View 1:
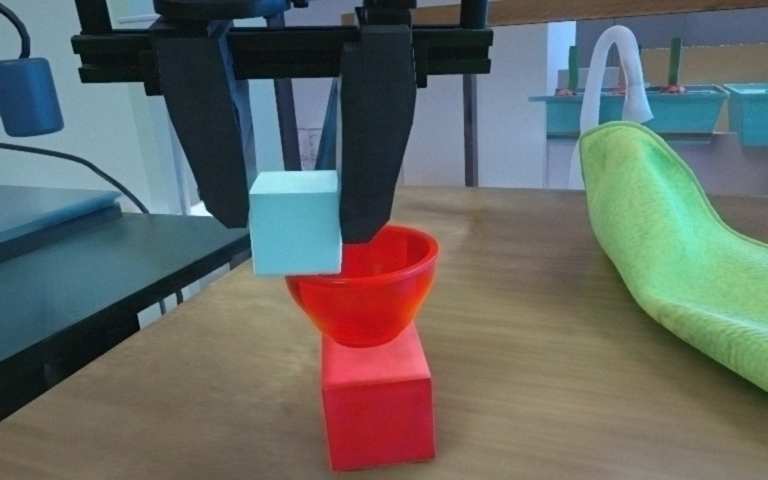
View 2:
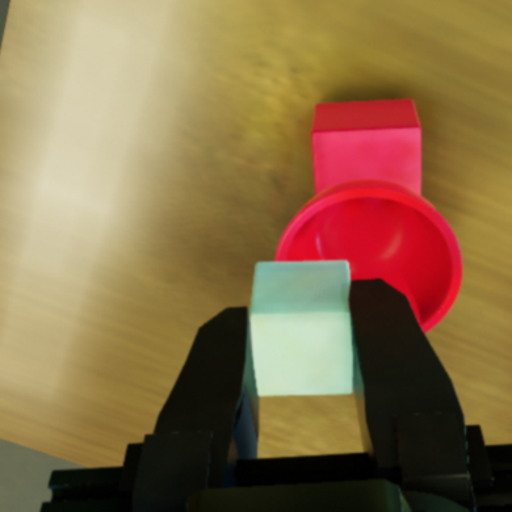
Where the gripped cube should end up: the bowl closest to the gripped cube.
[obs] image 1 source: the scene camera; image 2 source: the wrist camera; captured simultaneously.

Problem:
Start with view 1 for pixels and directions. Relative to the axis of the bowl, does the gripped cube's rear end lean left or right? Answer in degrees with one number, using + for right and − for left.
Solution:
3
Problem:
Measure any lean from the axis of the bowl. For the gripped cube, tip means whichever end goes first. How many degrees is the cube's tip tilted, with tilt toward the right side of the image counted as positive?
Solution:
-3°
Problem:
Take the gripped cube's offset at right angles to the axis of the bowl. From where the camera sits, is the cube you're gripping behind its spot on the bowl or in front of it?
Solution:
In front
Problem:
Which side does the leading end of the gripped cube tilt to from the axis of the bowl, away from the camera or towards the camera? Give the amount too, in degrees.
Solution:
away, 1°
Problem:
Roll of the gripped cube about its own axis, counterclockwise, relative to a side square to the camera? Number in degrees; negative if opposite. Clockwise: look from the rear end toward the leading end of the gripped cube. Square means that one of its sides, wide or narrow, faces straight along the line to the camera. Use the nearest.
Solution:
-6
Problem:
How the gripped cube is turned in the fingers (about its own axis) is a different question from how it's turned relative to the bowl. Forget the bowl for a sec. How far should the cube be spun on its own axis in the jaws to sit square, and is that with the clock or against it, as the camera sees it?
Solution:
3 degrees against the clock
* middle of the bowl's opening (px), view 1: (358, 249)
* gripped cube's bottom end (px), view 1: (301, 259)
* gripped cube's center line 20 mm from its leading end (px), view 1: (296, 191)
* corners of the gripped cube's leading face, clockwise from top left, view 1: (266, 246), (342, 244), (340, 275), (253, 277)
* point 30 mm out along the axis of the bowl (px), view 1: (349, 149)
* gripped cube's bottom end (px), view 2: (303, 299)
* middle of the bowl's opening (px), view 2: (367, 274)
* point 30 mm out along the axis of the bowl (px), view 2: (371, 347)
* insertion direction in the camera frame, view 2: [0.05, -0.45, 0.89]
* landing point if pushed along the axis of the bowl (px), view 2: (303, 297)
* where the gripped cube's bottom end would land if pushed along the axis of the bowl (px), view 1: (301, 262)
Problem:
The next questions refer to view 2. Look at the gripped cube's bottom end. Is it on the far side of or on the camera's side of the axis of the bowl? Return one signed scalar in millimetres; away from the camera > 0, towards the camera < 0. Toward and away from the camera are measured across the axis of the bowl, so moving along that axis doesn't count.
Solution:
8
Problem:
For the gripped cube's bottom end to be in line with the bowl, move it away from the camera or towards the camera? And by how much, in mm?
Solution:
towards, 8 mm
